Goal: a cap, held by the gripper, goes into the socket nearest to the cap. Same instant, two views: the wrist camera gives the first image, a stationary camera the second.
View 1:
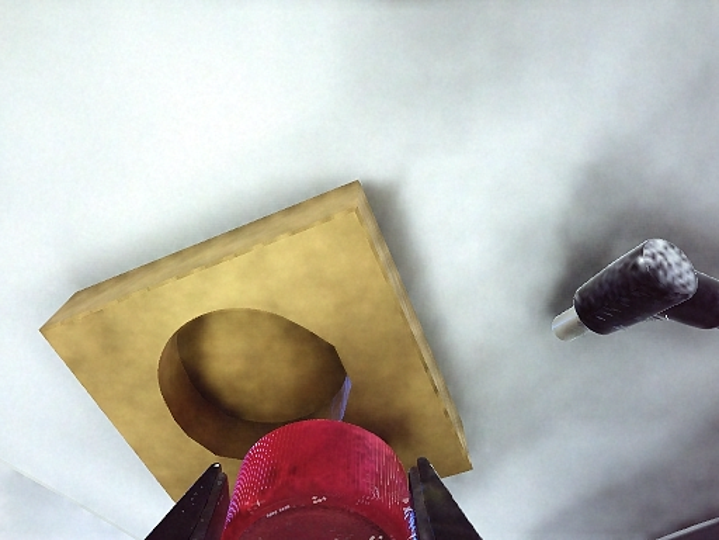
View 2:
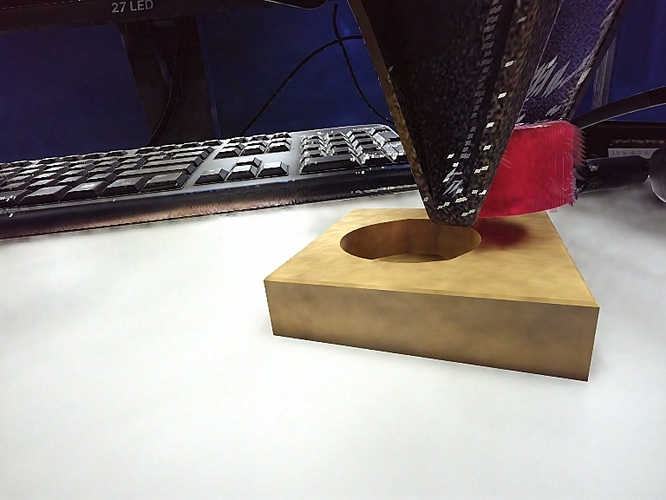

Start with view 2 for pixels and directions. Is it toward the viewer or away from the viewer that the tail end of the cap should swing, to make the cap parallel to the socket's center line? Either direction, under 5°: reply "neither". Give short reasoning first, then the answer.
If it were straight, the cap would be seen about 76° from end-on
It's seen about 78° from end-on
Its tail end leans 78 - 76 = 2° away from the viewer, so its leading end points toward the viewer
=> neither

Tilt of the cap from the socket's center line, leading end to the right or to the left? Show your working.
Leading end at (500, 206)
10 mm back along its center line: (499, 164)
If it were straight, that would be at (502, 164)
The difference has a component of 3.2 px to the left
At about 4.65 px/mm, that's 3.2 / 4.65 = 0.7 mm
Its tail end leans asin(0.7 / 10) = 4° that way, so its leading end points to the right
=> right

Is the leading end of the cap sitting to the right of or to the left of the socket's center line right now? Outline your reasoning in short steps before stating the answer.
Leading end at (500, 206), socket at (409, 237)
Gap along the axis ≈ 6.6 mm
Pushed straight in, it lands at (499, 232)
Its miss has a component of 89.8 px to the right
Scale that way ≈ 4.12 px/mm
Offset = 89.8 / 4.12 = 21.8 mm
=> right
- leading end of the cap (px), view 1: (326, 489)
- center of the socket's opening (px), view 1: (254, 391)
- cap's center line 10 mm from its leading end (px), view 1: (323, 532)
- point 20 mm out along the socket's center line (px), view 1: (229, 475)
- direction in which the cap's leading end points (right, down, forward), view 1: [0.00, -0.37, 0.93]
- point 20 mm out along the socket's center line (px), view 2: (406, 158)
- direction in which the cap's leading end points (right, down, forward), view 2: [0.15, 0.95, 0.27]
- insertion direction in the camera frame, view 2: [0.10, 0.94, 0.33]
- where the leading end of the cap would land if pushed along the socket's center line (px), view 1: (329, 462)
